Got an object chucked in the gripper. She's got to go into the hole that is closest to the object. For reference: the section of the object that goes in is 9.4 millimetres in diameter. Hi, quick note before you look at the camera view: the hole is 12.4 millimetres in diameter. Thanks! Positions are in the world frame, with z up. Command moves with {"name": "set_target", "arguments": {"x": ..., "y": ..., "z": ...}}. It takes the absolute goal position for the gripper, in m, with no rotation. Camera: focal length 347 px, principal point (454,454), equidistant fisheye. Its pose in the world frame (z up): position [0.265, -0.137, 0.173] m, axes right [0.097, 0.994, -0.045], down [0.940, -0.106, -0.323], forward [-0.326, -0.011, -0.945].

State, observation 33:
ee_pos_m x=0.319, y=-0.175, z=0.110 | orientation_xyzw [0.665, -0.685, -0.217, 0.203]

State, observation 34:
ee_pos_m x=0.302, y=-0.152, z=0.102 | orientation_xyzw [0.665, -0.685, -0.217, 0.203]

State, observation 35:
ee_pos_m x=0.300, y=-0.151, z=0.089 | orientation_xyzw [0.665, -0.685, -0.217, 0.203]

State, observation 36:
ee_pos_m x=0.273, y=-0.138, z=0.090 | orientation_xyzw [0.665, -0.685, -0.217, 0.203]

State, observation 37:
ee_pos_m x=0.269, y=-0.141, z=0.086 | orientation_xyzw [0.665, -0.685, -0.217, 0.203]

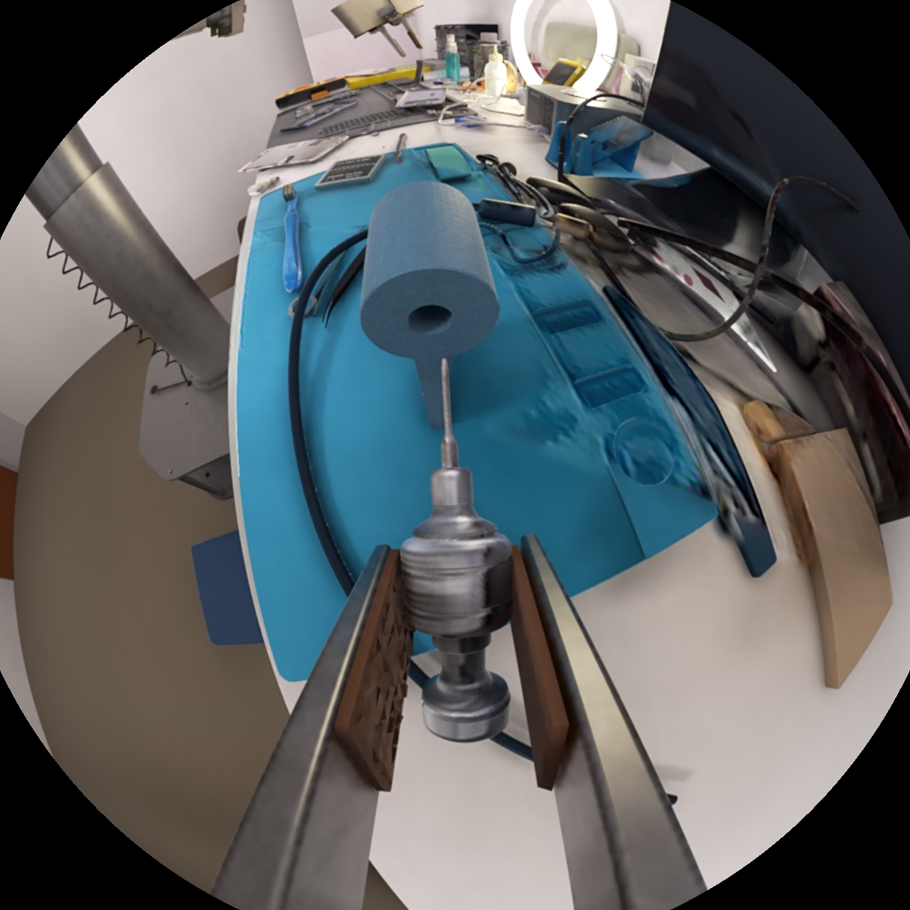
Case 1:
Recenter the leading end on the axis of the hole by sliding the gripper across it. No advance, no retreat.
{"name": "set_target", "arguments": {"x": 0.269, "y": -0.144, "z": 0.083}}
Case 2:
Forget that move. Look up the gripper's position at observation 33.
x=0.319, y=-0.175, z=0.110
